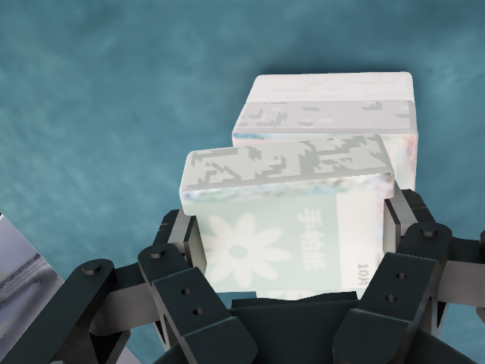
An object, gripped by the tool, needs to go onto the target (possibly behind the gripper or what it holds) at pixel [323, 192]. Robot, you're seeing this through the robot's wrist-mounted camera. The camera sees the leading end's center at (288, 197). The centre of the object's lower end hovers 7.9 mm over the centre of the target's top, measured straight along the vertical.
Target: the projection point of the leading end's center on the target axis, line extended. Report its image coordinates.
(321, 204)

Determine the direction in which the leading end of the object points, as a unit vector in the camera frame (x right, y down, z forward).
[0.03, -0.58, 0.82]

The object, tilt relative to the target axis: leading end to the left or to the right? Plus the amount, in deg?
Left, 11°

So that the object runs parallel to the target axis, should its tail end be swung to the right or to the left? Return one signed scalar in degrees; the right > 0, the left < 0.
-11

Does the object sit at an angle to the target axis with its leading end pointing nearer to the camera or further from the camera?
Further

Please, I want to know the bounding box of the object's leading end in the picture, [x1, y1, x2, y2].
[190, 132, 379, 245]

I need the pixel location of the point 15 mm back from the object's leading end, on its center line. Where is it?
(290, 221)

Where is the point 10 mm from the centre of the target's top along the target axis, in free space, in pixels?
(320, 207)

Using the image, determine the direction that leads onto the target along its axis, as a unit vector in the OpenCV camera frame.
[0.22, -0.59, 0.78]

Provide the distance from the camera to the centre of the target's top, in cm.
21.0 cm

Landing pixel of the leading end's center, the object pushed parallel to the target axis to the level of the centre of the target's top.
(291, 185)
